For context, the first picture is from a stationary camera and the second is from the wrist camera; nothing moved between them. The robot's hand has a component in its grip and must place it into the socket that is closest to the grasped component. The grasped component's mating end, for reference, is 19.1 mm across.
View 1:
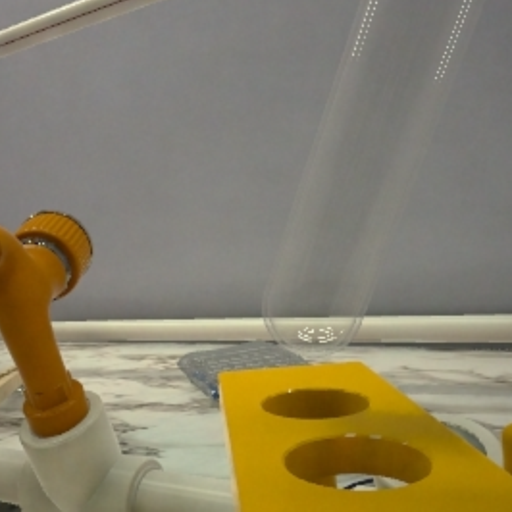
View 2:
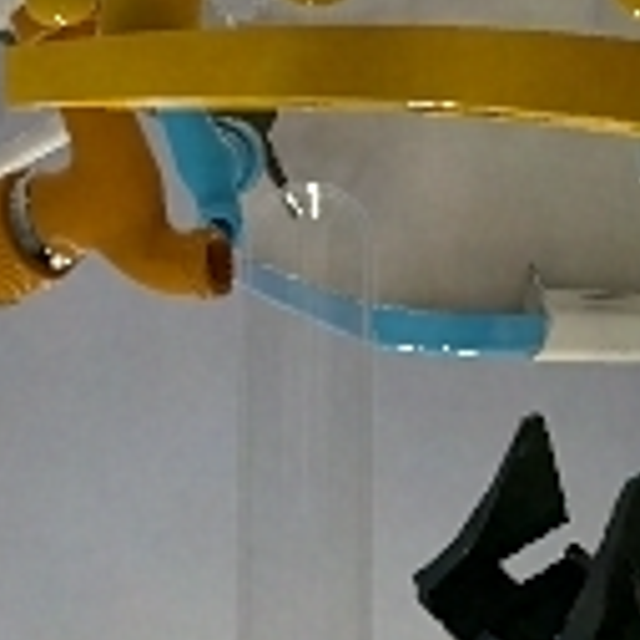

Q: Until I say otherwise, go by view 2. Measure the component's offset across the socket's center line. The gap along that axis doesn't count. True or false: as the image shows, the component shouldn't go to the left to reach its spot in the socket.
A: False
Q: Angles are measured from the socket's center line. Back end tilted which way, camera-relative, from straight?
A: Toward the camera.
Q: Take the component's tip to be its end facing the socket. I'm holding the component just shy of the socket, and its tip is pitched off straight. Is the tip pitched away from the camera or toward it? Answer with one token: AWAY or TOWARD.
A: AWAY
